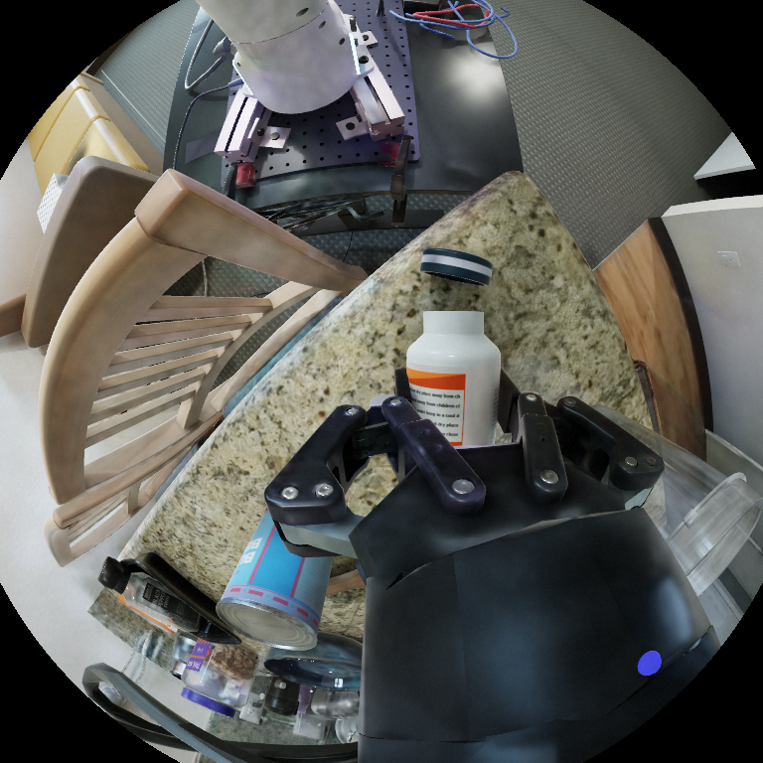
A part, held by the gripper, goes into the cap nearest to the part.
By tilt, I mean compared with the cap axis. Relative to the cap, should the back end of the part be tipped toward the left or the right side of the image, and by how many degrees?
Toward the left side, 13 degrees

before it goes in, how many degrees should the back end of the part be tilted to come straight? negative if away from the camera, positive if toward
-4°

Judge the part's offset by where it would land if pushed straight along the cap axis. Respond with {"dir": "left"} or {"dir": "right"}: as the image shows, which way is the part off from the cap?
{"dir": "right"}

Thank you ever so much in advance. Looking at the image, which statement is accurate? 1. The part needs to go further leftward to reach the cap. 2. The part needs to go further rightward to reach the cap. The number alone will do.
1

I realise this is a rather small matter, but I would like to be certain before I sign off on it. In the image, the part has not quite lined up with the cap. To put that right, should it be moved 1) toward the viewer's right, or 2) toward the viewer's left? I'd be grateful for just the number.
2
